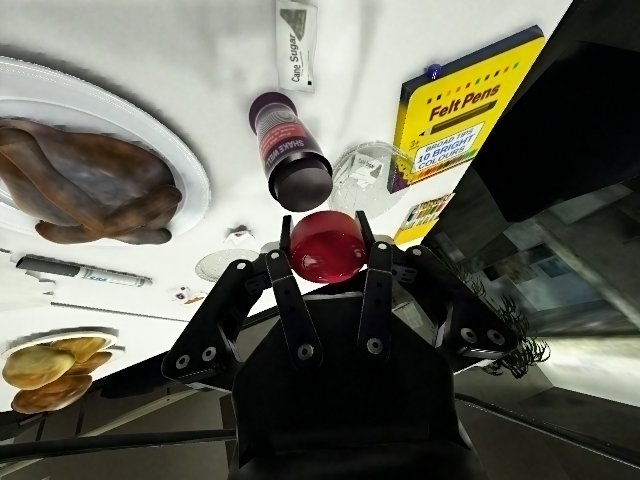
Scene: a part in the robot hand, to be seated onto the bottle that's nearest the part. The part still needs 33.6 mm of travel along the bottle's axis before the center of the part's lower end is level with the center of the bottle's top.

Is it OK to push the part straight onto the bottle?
Not yet. Swing the part's rear end 10.9° to the right and 19.9° further from the camera, pivoting on its leading end. Move the part 15.5 mm nearer to the camera. Then slide it straight on.
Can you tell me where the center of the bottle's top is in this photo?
(306,192)
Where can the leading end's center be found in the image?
(325,239)
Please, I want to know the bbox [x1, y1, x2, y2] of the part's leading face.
[291, 209, 360, 262]
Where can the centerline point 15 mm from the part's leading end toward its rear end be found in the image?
(327,254)
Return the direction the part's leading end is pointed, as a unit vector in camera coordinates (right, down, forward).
[-0.06, -0.67, 0.74]
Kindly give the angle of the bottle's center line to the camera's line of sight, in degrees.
46.7
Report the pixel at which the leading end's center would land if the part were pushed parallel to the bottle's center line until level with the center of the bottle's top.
(311,205)
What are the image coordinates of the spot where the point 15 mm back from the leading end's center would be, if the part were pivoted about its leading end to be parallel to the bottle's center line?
(333,256)
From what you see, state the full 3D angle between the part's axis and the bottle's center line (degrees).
22.6
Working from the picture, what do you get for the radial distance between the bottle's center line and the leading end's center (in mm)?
15.5
